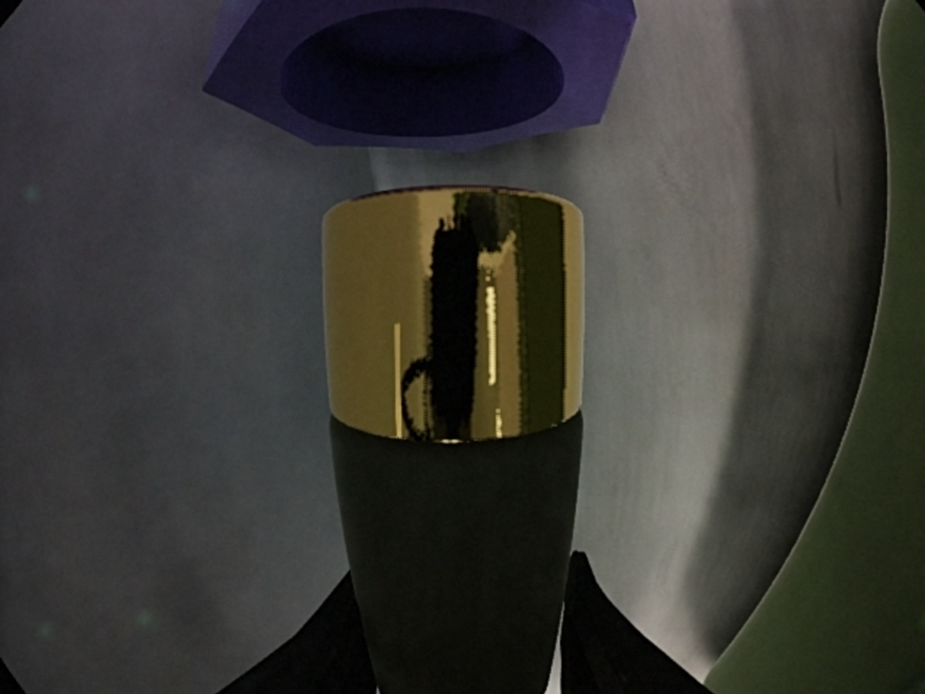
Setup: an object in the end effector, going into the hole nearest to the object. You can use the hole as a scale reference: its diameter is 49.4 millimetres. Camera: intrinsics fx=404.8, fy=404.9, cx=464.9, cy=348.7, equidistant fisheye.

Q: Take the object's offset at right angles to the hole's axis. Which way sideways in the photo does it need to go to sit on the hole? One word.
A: left

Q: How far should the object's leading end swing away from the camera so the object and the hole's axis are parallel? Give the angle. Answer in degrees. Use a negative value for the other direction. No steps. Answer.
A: -1

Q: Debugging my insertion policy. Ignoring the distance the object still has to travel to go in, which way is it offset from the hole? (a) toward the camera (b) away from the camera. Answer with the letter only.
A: b

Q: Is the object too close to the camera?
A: No.

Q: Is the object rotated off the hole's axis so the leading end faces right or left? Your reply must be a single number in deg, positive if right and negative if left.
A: -1

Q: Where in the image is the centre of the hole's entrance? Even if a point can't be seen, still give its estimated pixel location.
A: [421, 90]

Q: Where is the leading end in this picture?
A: [452, 214]

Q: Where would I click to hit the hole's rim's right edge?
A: [558, 97]

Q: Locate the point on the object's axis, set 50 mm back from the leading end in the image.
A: [457, 486]

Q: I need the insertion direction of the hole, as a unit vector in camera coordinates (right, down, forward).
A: [0.00, -0.99, -0.17]

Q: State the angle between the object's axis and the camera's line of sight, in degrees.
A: 79 degrees

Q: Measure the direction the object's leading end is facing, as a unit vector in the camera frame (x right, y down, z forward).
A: [-0.01, -0.99, -0.15]

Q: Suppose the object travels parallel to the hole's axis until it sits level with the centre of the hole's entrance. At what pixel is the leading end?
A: [452, 96]

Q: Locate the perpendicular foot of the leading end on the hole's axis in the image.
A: [419, 212]
